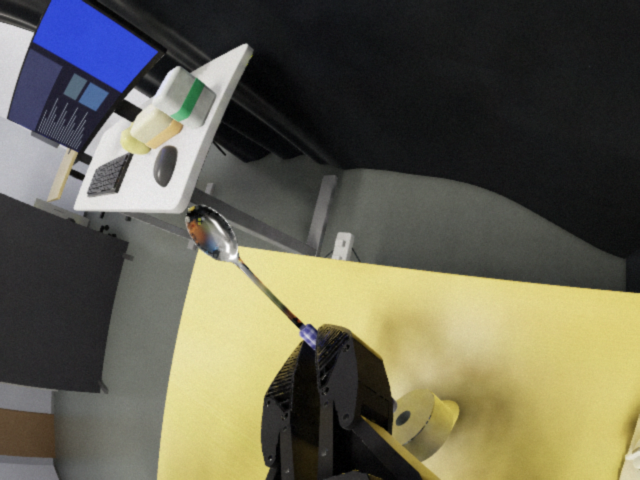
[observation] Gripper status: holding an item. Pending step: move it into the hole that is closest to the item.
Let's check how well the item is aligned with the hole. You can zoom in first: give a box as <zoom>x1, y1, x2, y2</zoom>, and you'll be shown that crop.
<zoom>350, 360, 450, 460</zoom>
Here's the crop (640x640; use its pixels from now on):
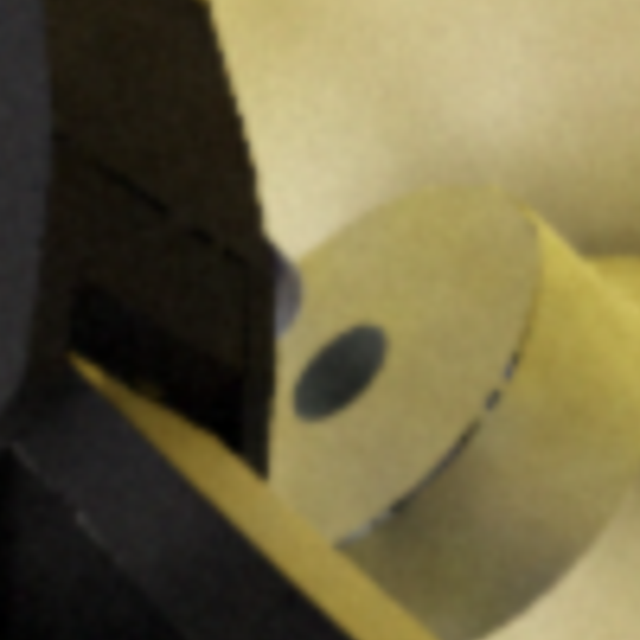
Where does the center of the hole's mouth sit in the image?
[339, 372]
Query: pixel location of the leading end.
[277, 322]
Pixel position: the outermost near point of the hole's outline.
[363, 392]
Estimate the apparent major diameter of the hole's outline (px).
123
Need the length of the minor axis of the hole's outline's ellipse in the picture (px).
62
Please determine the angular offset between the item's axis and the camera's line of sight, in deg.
52
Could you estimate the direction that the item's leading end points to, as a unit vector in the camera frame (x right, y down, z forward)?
[0.68, 0.73, 0.09]
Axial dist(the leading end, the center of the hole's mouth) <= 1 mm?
no
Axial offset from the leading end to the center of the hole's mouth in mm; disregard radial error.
7.9 mm
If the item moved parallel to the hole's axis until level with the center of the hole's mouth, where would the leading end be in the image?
[319, 357]
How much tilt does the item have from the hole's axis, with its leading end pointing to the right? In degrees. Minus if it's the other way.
0
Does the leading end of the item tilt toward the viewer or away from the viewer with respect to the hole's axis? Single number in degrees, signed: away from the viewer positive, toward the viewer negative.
8
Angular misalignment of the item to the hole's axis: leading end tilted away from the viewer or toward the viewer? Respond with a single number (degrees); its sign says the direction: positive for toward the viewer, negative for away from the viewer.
-8
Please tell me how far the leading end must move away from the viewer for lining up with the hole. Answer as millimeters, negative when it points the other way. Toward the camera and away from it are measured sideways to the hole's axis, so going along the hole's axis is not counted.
-6.0
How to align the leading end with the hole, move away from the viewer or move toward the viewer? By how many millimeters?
6.0 mm toward
